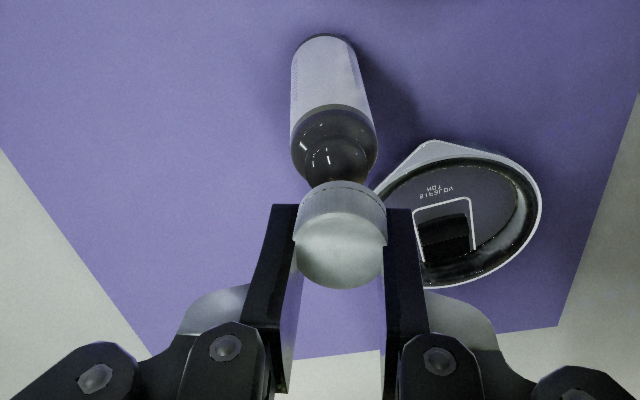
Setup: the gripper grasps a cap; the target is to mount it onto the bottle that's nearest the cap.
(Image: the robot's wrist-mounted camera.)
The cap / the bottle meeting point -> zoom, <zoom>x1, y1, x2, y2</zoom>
<zoom>240, 90, 440, 290</zoom>
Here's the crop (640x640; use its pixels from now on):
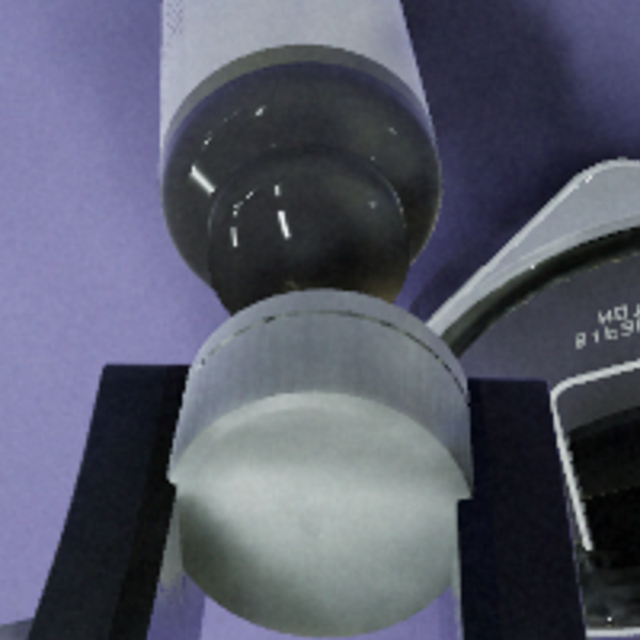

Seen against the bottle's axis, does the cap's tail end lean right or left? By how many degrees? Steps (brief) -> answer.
Leading end at (326, 413)
10 mm back along its center line: (320, 493)
If it were straight, that would be at (337, 510)
The difference has a component of 15.3 px left
At about 14.44 px/mm, that's 15.3 / 14.44 = 1.1 mm
Its tail end leans asin(1.1 / 10) = 6° that way, so its leading end points right
So: 6° left

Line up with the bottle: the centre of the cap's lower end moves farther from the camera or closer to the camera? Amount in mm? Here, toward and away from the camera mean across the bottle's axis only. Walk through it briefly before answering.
Leading end at (326, 413), bottle at (310, 265)
Gap along the axis ≈ 12.7 mm
Pushed straight on, it lands at (313, 309)
Its miss has a component of 43.9 px farther from the camera
Scale that way ≈ 9.81 px/mm
Offset = 43.9 / 9.81 = 4.5 mm
So: 4.5 mm closer

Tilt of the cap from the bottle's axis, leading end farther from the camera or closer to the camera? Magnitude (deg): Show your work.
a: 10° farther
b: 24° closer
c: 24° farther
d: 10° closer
Leading end at (326, 413)
10 mm back along its center line: (320, 493)
If it were straight, that would be at (337, 510)
The difference has a component of 17.2 px closer to the camera
At about 10.04 px/mm, that's 17.2 / 10.04 = 1.7 mm
Its tail end leans asin(1.7 / 10) = 10° that way, so its leading end points farther from the camera
So: a

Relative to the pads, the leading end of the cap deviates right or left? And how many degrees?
0°

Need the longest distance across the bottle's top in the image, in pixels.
203

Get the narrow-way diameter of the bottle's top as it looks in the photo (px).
162

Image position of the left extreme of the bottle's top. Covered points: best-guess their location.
(209, 278)

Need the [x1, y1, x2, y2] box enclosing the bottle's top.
[209, 180, 411, 342]

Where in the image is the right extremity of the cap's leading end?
(471, 404)

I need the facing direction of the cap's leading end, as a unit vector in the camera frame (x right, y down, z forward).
[0.08, -0.51, 0.86]

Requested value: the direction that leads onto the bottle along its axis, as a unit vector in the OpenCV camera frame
[-0.04, -0.64, 0.77]

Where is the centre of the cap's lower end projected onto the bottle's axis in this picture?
(322, 368)
